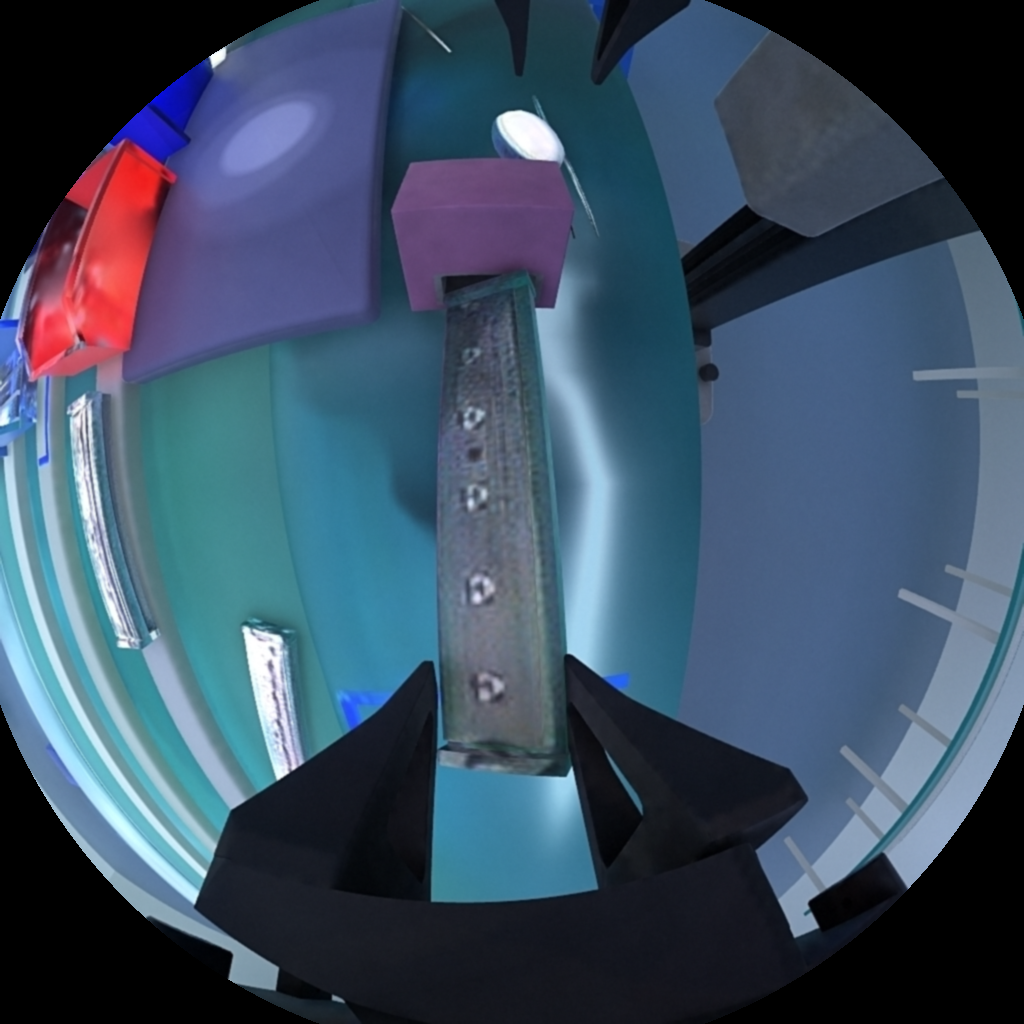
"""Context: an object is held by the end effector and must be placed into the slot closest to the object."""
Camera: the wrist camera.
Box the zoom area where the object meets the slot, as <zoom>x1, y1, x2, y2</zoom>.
<zoom>300, 130, 740, 570</zoom>
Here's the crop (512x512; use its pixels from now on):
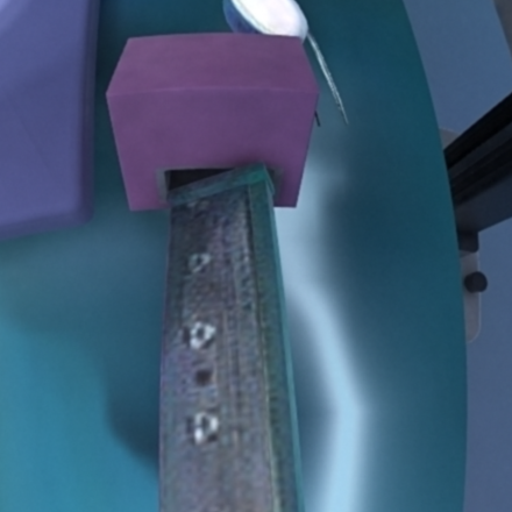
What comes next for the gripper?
Turn the object 22.0 degrees clockwise, as seen from its tail end. Then guide it straight in.
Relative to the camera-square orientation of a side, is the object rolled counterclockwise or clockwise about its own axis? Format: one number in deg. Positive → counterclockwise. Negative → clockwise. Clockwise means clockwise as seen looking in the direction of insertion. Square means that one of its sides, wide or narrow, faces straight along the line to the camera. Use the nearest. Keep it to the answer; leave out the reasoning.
21.0
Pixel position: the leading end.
(219, 186)
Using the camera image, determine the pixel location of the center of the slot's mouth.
(219, 184)
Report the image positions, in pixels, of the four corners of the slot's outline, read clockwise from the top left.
(164, 170), (274, 169), (270, 199), (167, 200)
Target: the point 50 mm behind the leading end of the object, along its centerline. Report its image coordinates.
(221, 282)
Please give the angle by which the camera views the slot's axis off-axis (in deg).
40.4 degrees
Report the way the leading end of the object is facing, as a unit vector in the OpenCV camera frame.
[-0.05, -0.95, 0.29]
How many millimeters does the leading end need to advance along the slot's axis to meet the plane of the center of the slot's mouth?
2.1 mm
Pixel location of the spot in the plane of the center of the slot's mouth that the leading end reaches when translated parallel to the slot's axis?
(219, 183)
